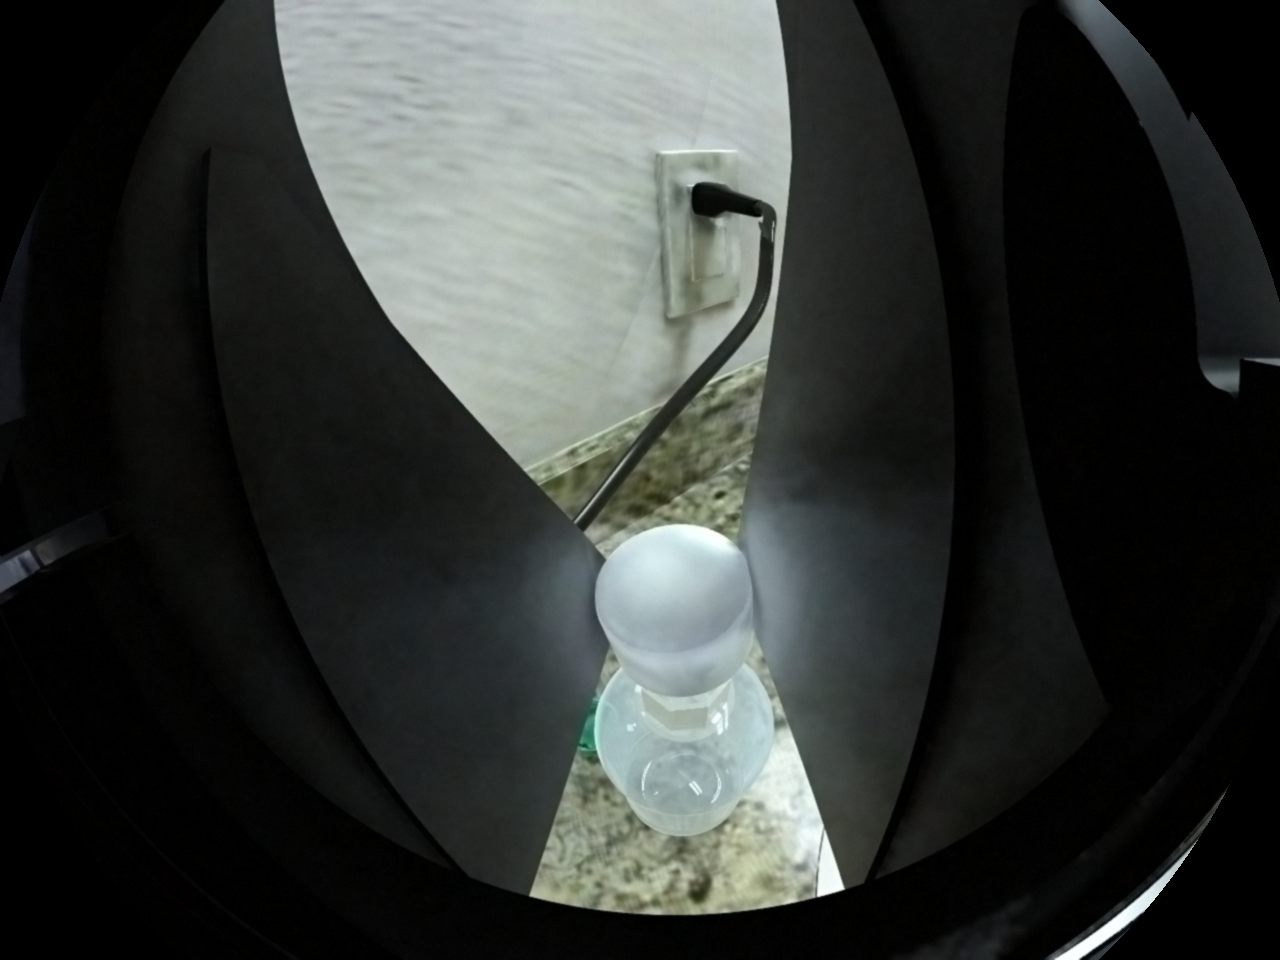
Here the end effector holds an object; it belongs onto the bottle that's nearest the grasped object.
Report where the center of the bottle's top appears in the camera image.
[684, 668]
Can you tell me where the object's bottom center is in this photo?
[683, 632]
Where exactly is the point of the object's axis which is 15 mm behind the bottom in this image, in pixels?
[673, 593]
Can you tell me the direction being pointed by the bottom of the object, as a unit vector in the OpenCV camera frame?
[0.19, 0.74, 0.65]
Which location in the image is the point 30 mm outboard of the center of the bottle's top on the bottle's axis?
[683, 601]
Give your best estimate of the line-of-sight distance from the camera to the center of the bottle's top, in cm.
11.5 cm
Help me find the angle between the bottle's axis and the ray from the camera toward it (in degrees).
25°
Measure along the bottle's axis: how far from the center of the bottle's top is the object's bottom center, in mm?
20.6 mm
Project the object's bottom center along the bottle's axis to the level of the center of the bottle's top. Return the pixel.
[683, 674]
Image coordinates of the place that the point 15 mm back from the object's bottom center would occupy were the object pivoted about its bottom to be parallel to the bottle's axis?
[682, 591]
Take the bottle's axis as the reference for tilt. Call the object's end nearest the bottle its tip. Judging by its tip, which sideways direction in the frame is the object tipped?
Right
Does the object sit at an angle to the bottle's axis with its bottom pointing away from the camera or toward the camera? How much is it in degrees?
Away, 1°
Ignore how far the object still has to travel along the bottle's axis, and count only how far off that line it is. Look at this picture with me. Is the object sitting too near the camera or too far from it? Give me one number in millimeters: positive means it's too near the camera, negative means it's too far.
+1.6 mm
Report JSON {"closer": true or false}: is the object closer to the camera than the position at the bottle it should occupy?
{"closer": true}
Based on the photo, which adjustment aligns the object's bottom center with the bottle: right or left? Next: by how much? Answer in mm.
Right, 0.2 mm
